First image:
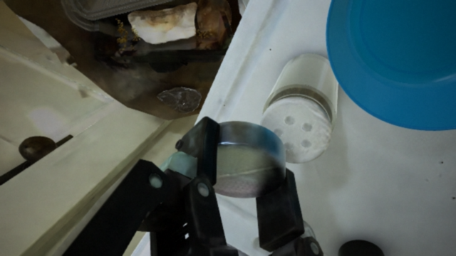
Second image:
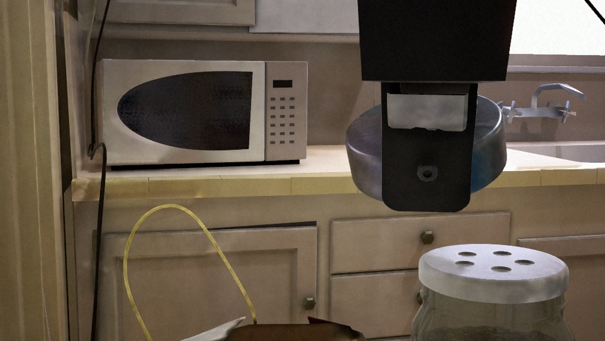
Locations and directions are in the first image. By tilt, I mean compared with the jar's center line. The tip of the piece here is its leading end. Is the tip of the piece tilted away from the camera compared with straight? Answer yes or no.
no
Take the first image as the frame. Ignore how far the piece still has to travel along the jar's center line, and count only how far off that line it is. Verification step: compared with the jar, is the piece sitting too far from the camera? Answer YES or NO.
YES
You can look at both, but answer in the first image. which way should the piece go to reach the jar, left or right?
right
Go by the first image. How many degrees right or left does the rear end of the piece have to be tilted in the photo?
15° left.
